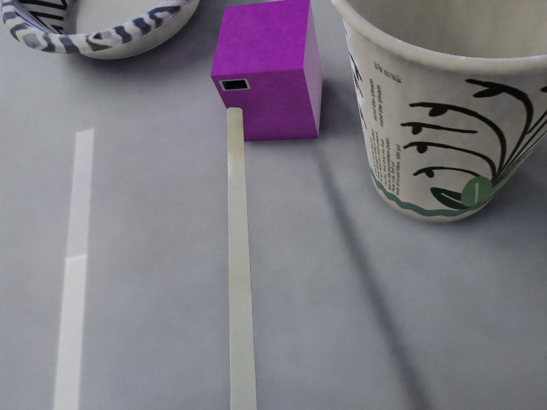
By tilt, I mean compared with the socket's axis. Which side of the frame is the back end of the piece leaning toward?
Right
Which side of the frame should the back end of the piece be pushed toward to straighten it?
Left
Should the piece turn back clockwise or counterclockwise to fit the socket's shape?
counterclockwise
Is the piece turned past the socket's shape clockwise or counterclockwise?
clockwise
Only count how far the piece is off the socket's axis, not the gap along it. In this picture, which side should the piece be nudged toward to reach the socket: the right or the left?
It should be nudged toward the left.
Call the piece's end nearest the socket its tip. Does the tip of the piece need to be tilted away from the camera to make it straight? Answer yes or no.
no
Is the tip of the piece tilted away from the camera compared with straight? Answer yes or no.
yes
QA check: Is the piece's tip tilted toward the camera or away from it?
The tip is tilted 18° away from the camera.
